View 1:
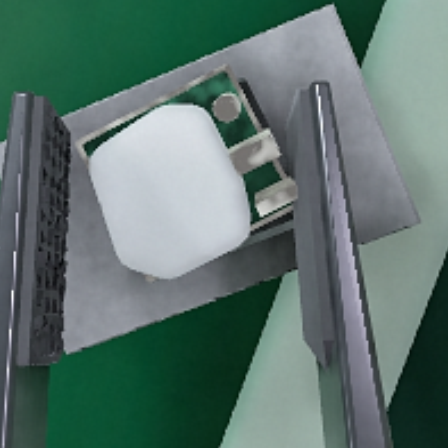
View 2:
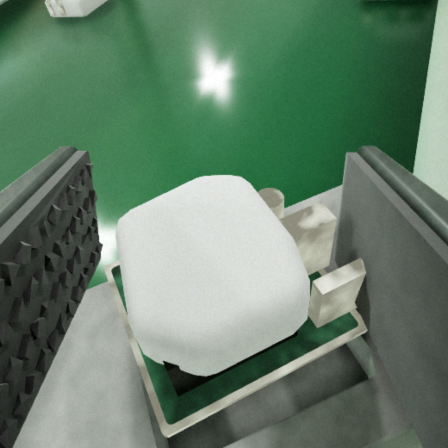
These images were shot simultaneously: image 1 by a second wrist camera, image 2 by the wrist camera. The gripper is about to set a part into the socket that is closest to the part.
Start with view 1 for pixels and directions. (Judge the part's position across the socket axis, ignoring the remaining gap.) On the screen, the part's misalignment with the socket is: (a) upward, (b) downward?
(a) upward
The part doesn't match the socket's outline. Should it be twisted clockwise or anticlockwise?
clockwise
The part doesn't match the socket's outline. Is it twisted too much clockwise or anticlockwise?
anticlockwise
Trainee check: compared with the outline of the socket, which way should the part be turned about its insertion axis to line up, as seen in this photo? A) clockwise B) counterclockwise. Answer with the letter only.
A
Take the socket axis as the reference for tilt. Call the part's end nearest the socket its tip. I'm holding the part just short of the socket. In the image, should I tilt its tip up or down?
Down
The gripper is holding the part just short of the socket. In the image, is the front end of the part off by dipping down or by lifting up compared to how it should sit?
up
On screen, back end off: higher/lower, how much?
Lower, 3°
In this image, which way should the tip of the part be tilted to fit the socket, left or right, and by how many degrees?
Right, 6 degrees
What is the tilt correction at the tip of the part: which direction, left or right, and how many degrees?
Right, 6°
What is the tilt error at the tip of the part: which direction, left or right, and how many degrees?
Left, 6°
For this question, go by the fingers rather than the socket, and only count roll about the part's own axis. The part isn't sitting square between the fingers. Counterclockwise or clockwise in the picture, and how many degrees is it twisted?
Counterclockwise, 25°
